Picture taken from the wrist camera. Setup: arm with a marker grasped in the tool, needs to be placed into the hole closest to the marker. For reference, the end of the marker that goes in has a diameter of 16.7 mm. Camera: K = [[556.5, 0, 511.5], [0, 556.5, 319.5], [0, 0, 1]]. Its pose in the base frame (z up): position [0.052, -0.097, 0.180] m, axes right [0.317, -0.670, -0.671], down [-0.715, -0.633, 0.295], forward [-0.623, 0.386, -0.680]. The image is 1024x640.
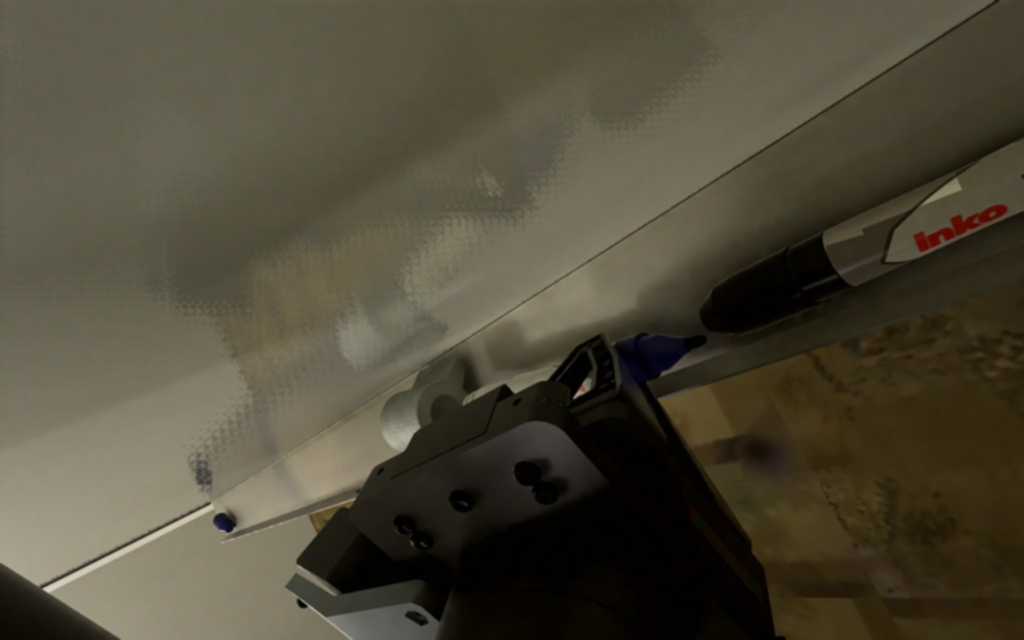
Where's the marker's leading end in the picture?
(473, 407)

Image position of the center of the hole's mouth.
(446, 413)

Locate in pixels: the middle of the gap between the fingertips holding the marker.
(605, 365)

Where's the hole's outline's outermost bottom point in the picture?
(450, 431)

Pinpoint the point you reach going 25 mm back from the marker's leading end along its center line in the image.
(505, 397)

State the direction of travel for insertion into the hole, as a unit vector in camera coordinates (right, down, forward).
[-0.64, 0.24, 0.73]

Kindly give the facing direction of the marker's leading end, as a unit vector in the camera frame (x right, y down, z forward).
[-0.65, 0.29, 0.70]

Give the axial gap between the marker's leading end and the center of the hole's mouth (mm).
16.4

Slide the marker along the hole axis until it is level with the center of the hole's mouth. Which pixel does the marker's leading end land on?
(454, 411)

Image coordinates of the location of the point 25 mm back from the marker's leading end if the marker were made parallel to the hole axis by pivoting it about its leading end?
(504, 400)

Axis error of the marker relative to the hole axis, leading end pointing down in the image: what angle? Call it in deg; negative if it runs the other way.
3

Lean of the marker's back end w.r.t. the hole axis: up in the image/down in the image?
Up

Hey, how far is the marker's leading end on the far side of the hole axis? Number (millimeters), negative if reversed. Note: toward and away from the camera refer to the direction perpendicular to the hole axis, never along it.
4.9

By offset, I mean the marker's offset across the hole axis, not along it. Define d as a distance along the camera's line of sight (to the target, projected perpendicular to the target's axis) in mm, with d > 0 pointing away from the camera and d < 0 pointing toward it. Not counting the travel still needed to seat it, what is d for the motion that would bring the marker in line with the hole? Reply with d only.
-4.9

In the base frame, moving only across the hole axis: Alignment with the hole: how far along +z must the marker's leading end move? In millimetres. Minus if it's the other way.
4.8

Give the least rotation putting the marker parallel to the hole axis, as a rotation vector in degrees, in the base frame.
[-2, -2, -2]

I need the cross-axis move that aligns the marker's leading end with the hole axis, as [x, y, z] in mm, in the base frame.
[0.7, 1.0, 4.8]

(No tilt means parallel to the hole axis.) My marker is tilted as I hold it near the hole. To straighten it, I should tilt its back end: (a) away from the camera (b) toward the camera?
b

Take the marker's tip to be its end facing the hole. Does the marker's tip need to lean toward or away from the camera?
It needs to lean away from the camera.
